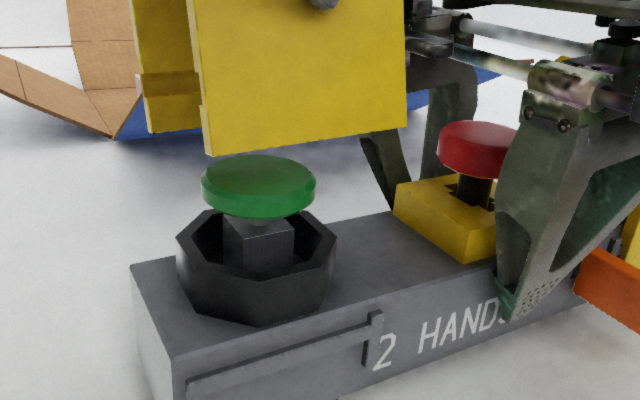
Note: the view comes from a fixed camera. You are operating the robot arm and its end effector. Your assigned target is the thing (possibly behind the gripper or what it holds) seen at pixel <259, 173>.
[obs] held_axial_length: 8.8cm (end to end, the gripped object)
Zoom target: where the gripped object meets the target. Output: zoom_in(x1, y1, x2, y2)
zoom_in(80, 0, 460, 380)
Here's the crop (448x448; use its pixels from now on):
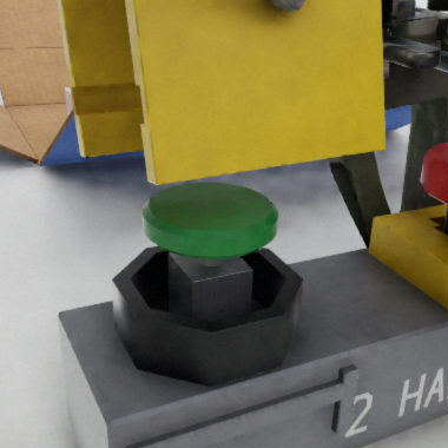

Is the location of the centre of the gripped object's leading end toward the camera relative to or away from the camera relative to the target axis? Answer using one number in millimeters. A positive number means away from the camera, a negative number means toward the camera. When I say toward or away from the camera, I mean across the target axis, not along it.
0.8

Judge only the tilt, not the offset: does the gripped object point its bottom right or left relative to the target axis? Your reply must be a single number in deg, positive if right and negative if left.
7

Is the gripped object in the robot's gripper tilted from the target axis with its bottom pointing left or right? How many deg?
7 degrees right

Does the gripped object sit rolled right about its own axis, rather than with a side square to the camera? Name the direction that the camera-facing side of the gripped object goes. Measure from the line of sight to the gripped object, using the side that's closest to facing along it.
yes

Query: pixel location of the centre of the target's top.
(211, 204)

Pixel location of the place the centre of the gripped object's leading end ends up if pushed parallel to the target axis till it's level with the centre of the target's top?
(218, 203)

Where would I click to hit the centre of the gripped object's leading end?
(219, 153)

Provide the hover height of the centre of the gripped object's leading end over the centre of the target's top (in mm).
12.5

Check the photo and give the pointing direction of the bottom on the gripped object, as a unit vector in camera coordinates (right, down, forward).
[0.07, 0.96, 0.26]

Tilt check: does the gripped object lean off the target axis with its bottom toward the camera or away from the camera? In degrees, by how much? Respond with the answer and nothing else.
11 degrees toward

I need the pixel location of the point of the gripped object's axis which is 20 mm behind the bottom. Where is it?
(210, 62)

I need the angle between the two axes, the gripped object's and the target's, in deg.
13
